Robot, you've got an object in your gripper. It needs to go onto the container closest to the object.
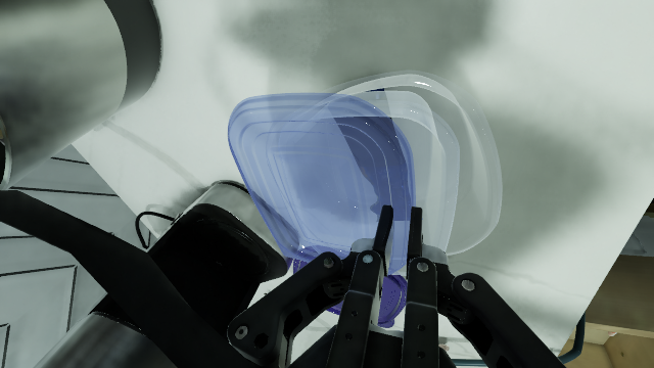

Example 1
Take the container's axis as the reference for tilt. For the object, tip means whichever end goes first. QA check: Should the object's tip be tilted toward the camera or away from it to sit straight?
The tip should be tilted 5° away from the camera.
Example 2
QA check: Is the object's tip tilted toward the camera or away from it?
The tip is tilted 5° toward the camera.
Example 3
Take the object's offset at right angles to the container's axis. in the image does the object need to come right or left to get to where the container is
right
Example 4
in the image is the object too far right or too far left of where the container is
too far left
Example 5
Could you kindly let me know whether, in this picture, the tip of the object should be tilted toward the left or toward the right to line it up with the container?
The tip should be tilted toward the left.
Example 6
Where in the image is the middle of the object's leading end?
(324, 204)
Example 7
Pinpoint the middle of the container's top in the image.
(364, 209)
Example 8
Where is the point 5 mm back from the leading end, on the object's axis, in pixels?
(321, 209)
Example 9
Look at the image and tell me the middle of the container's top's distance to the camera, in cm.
19.6 cm
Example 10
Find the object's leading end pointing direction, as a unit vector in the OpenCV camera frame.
[0.34, -0.67, 0.66]
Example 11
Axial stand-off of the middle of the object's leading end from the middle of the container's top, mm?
8.0 mm
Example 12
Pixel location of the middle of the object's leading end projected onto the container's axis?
(361, 217)
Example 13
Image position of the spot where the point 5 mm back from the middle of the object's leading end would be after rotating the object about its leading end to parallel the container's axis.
(321, 209)
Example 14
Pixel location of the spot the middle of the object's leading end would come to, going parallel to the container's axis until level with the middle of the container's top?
(327, 196)
